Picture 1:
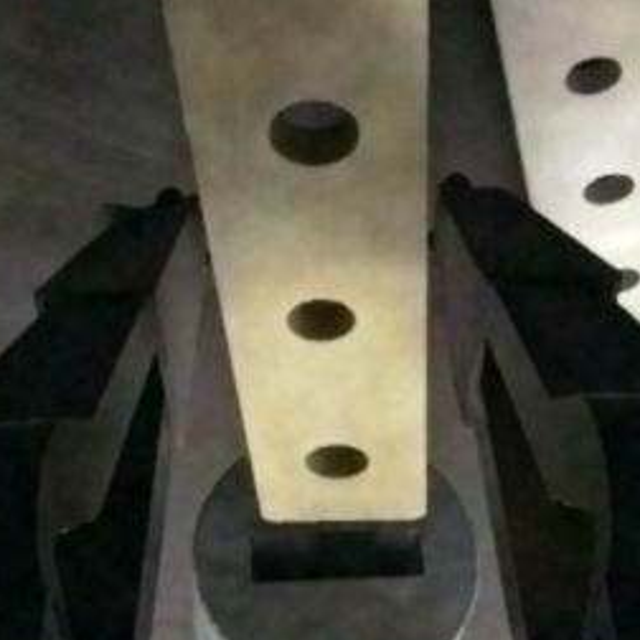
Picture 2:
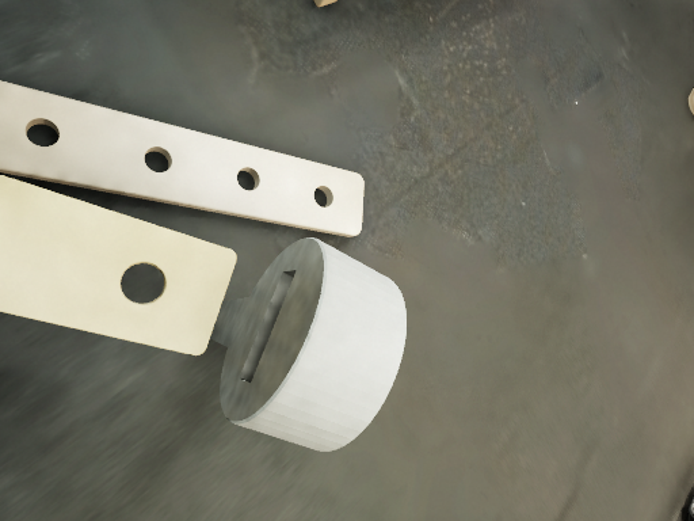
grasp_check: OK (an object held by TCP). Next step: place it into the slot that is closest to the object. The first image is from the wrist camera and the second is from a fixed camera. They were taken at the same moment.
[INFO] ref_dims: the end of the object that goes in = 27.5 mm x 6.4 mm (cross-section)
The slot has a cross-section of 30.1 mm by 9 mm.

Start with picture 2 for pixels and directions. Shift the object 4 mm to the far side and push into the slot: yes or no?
No. That move goes the wrong way. Tilt the object's tail end 8° toward the top of the picture and 5° to the near side, pivoting on its leading end. Turn it 4° counterclockwise, as seen from its tail end. Move the object 4 mm to the near side. Then slide it straight in.
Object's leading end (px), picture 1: (344, 505)
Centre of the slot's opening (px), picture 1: (336, 554)
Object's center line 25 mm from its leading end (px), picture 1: (338, 424)
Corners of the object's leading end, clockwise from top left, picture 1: (266, 491), (423, 486), (424, 519), (265, 524)
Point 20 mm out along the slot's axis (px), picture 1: (347, 507)
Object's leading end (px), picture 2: (221, 303)
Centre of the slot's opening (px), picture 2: (267, 323)
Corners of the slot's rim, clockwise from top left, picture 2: (282, 271), (296, 269), (250, 383), (238, 378)
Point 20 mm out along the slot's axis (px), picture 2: (195, 292)
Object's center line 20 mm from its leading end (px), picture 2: (139, 279)
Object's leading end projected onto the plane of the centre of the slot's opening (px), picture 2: (263, 321)
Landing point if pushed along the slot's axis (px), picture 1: (338, 534)
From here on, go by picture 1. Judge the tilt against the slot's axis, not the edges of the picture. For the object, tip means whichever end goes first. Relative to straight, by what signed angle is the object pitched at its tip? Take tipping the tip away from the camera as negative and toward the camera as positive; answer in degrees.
+4°
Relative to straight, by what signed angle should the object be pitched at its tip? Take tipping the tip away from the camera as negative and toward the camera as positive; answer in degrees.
-4°
